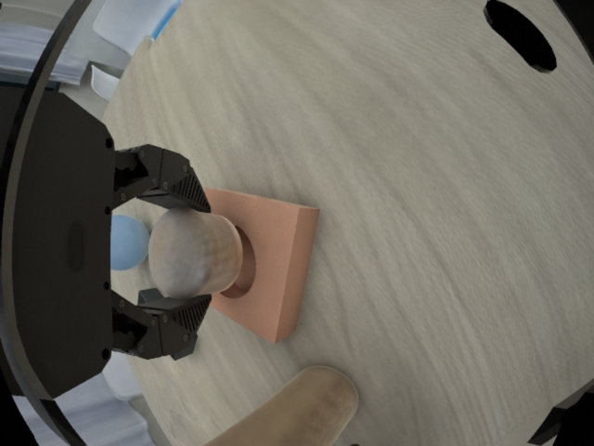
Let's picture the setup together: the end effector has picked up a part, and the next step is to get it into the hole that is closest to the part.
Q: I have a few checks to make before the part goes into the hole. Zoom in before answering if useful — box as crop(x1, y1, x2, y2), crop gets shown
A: crop(100, 190, 270, 360)
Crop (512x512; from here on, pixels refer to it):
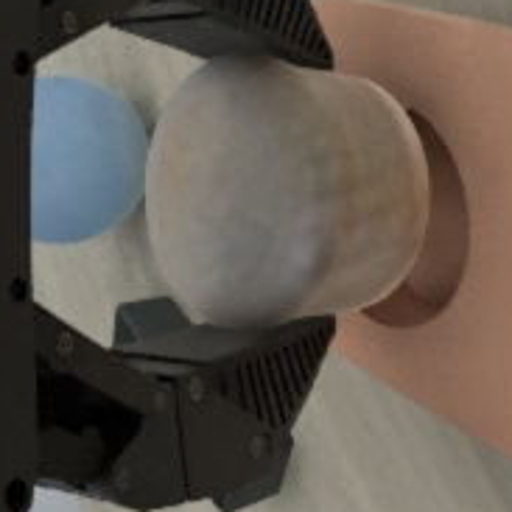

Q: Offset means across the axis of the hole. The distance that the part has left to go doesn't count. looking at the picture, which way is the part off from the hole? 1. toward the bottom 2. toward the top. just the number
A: 2

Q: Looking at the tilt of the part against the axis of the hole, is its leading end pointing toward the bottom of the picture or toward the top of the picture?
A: Down

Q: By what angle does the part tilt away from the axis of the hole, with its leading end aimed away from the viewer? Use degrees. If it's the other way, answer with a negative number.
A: +9
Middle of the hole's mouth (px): [382, 215]
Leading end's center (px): [337, 193]
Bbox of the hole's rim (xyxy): [312, 98, 469, 328]
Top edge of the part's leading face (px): [328, 78]
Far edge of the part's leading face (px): [259, 203]
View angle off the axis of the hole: 48°
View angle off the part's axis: 42°
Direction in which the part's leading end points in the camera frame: [0.40, 0.10, 0.91]
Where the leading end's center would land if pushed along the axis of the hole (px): [380, 187]
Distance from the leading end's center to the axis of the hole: 8.0 mm
